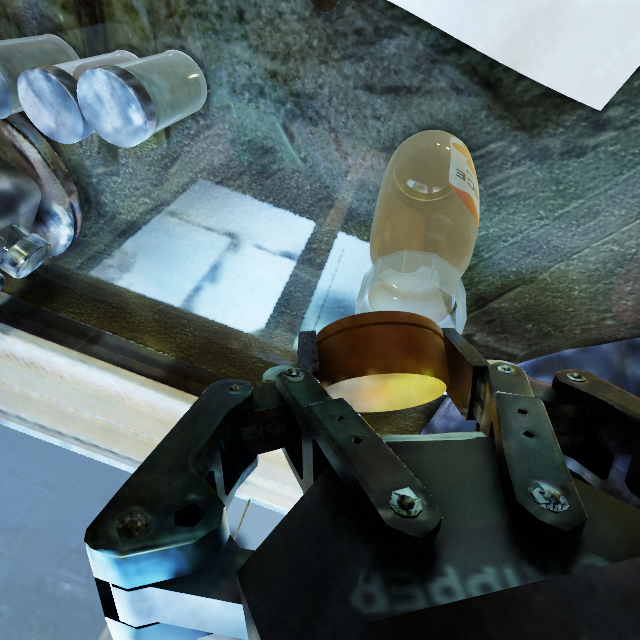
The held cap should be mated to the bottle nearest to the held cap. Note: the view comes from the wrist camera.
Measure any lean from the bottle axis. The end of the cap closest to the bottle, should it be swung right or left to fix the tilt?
It should be swung right.

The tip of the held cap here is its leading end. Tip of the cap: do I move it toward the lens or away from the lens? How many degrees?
Away from the lens, 20°

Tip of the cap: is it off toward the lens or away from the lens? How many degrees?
Toward the lens, 20°

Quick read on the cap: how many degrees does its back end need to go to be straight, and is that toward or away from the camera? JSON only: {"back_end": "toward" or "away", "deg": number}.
{"back_end": "toward", "deg": 20}

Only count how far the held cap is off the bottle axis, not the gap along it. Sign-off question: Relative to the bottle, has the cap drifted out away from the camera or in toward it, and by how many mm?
Out away from the camera, 2.2 mm

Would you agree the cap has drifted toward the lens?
No

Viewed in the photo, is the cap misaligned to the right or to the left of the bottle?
Left

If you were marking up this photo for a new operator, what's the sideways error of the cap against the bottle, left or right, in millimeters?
Left, 11.8 mm
